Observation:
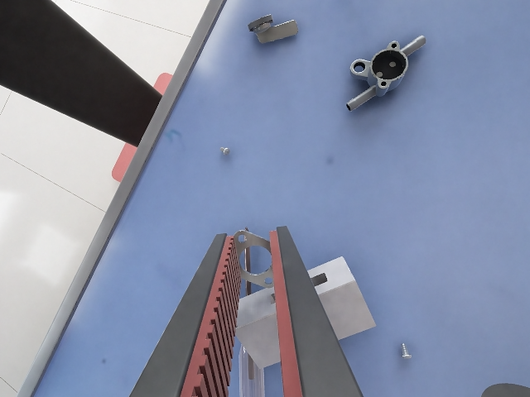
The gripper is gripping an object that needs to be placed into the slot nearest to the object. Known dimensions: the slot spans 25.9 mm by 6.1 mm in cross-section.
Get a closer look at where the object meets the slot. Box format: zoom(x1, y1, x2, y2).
zoom(170, 200, 330, 360)
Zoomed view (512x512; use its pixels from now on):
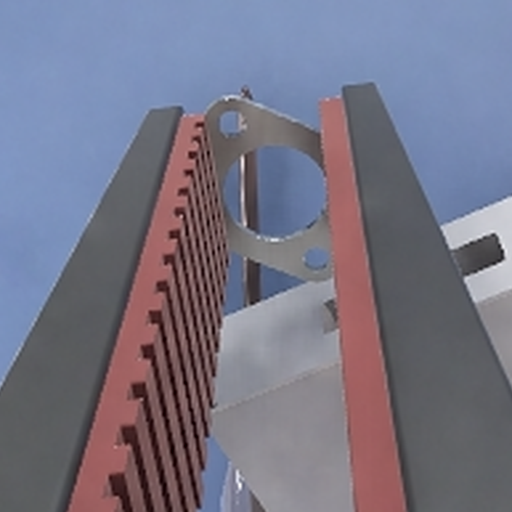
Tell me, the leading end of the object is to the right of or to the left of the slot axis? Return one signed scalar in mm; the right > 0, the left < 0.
-9.1
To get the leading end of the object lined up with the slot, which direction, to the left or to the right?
Right
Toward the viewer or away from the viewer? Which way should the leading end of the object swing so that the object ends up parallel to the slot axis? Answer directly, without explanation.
Away
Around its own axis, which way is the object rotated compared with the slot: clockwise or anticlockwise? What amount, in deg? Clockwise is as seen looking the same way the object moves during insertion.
Anticlockwise, 2°
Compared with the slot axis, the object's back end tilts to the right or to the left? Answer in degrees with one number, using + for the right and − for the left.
-1
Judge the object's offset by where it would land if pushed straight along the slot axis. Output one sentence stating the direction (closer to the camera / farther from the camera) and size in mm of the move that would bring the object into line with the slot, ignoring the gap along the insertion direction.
Move it 6.3 mm closer to the camera.
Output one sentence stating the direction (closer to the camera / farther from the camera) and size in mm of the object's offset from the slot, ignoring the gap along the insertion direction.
The object is 6.3 mm farther from the camera.
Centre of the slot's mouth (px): (410, 282)
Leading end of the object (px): (329, 277)
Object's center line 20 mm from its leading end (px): (257, 162)
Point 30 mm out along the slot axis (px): (309, 100)
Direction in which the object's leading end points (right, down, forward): [0.48, 0.84, 0.25]
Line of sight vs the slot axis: 52°
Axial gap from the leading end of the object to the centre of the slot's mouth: 2.9 mm
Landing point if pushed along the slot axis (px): (338, 293)
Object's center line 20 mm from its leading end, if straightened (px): (261, 164)
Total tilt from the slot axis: 4°
